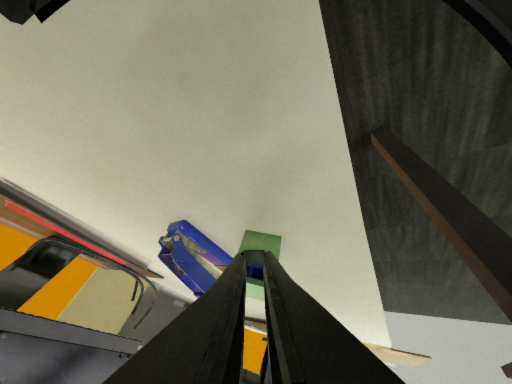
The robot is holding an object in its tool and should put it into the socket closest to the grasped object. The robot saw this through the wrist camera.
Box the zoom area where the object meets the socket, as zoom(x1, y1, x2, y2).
zoom(190, 200, 290, 300)
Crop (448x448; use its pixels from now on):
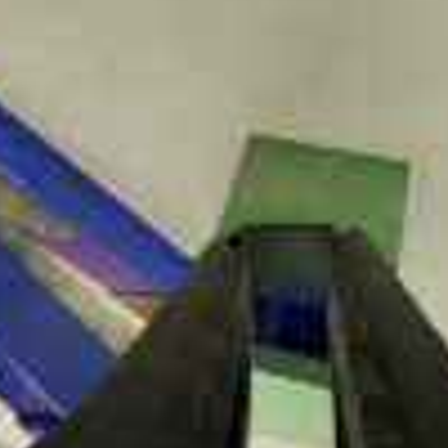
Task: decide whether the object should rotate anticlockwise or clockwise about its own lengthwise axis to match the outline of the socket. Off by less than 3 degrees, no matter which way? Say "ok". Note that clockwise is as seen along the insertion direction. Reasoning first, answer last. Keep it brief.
Across its leading end, its midline runs from (254, 311) to (328, 311)
Matched to the socket, that would run from (256, 302) to (328, 320)
So it's rolled about 13° anticlockwise
Final answer: clockwise
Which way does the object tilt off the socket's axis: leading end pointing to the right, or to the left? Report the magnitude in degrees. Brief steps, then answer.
Leading end at (291, 311)
30 mm back along its center line: (287, 255)
If it were straight, that would be at (283, 224)
The difference has a component of 2.5 px to the right
At about 7.53 px/mm, that's 2.5 / 7.53 = 0.3 mm
Its rear end leans asin(0.3 / 30) = 1° that way, so its leading end points to the left
Final answer: 1 degree left
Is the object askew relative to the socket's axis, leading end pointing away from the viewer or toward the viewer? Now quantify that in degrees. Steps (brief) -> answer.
If it were straight, the object would be seen about 20° from end-on
It's seen about 13° from end-on
Its rear end leans 20 - 13 = 7° toward the viewer, so its leading end points away from the viewer
Final answer: 7 degrees away
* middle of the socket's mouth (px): (309, 324)
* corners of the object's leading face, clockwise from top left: (255, 293), (328, 293), (329, 329), (254, 330)
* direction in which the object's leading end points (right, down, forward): [0.01, 0.64, 0.77]
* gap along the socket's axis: 6.7 mm
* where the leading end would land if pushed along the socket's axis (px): (293, 326)
